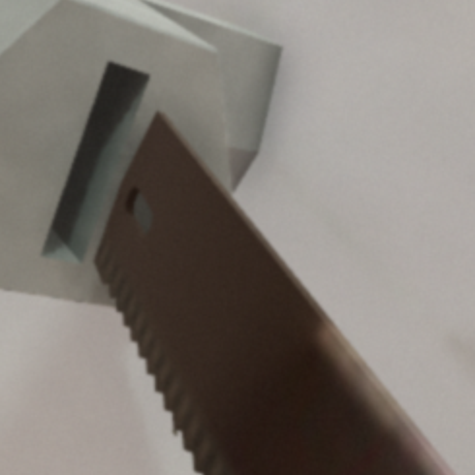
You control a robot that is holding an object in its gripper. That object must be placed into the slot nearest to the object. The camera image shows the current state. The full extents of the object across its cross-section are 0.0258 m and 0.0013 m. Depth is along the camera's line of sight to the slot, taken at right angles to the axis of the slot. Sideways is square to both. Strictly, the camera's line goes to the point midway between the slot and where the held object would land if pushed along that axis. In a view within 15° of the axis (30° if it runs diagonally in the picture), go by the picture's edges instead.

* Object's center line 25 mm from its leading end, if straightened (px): (196, 253)
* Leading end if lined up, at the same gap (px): (101, 174)
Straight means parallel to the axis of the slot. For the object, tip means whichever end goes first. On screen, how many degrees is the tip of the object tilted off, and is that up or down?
6°, up
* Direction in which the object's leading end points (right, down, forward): [-0.39, -0.51, 0.77]
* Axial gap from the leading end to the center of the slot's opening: 0.31 cm
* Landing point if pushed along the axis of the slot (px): (117, 176)
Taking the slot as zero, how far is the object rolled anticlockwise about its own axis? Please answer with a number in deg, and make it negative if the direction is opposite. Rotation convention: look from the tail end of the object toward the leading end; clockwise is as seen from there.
-1
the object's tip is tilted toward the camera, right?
no
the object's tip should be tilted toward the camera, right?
yes
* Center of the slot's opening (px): (94, 167)
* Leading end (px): (125, 184)
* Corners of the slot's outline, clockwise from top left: (108, 60), (150, 74), (81, 264), (40, 256)
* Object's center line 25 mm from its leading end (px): (170, 257)
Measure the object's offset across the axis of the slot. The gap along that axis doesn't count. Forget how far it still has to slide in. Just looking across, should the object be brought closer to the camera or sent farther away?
closer
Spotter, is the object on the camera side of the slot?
No
